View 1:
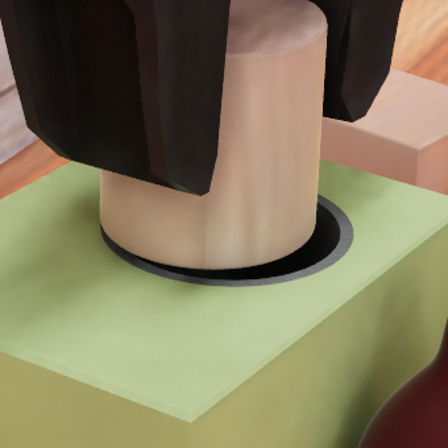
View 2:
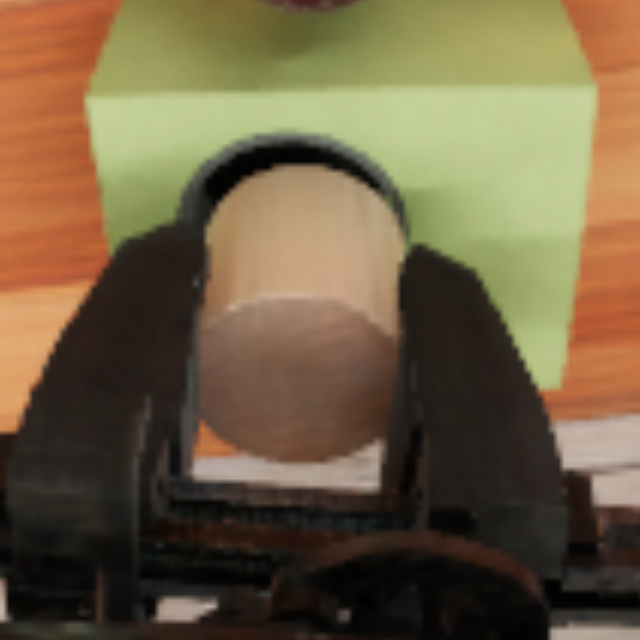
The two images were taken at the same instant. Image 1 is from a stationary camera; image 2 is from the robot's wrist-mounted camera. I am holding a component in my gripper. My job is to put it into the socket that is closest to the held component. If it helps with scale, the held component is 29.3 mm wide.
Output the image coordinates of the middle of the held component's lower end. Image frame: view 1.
(207, 221)

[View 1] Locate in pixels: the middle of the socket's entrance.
(227, 227)

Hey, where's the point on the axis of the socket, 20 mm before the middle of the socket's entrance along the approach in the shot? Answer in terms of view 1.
(232, 91)

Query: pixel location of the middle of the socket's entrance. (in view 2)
(291, 233)

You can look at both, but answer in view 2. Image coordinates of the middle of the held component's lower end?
(304, 248)

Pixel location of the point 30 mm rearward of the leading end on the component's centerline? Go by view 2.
(295, 385)

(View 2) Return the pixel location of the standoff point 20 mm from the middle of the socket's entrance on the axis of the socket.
(285, 319)

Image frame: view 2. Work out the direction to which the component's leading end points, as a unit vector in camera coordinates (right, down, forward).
[0.16, -0.62, 0.77]

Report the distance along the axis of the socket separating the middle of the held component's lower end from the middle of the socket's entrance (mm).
1 mm

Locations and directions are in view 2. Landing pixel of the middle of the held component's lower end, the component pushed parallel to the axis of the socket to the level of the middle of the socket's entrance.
(304, 245)

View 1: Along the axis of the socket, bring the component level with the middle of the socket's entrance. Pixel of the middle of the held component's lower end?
(207, 227)

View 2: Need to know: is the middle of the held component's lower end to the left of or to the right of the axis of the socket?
Right

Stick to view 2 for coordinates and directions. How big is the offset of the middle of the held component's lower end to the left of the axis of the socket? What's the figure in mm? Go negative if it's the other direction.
-2

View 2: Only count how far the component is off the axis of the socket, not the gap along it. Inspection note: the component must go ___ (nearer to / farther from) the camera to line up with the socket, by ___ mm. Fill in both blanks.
Nearer to, 2 mm

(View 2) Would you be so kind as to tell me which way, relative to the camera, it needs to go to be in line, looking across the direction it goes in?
Toward the camera
